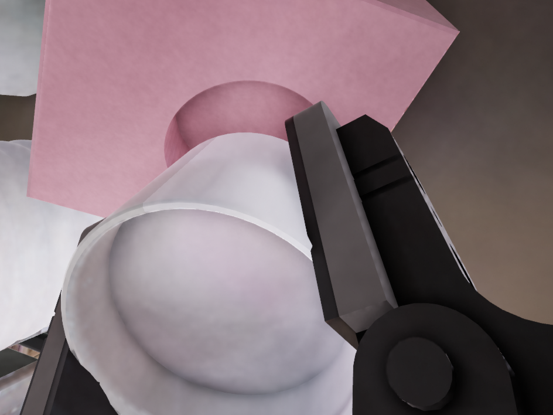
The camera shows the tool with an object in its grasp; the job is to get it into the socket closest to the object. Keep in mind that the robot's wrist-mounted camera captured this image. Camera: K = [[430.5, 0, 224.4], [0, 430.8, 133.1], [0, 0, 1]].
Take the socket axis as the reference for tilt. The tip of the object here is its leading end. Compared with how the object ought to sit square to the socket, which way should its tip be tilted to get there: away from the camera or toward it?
Toward it
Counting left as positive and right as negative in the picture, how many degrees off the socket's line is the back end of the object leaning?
10°
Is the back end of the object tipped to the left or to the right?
left
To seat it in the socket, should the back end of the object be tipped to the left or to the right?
right
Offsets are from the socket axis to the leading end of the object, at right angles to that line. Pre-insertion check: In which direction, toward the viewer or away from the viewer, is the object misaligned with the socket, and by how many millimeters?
Toward the viewer, 7 mm
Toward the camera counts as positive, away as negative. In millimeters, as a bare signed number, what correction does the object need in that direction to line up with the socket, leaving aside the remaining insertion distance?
-7
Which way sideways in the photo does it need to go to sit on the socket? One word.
left
